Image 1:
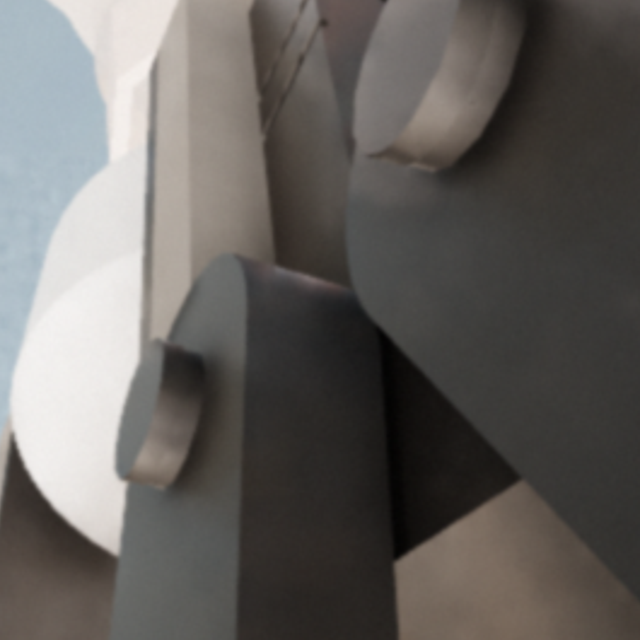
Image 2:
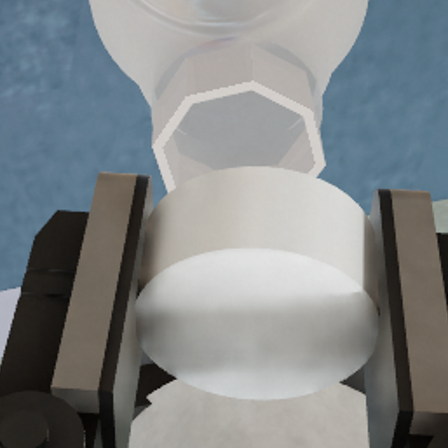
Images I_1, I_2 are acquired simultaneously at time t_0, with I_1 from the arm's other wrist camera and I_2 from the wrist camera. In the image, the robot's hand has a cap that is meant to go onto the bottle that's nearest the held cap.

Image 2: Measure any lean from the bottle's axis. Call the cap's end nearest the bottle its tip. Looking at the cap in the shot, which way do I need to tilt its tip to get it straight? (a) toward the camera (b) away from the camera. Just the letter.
b
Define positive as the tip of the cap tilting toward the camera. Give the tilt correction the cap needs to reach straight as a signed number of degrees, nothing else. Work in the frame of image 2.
-10
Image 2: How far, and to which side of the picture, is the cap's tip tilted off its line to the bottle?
5° to the right
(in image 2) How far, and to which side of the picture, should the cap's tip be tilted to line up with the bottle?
5° to the left
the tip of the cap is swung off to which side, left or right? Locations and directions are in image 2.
right
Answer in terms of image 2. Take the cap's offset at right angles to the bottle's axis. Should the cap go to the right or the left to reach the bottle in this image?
The left
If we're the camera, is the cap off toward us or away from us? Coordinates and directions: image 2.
away from us
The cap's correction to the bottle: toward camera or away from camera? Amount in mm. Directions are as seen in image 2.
Toward camera, 1.9 mm.
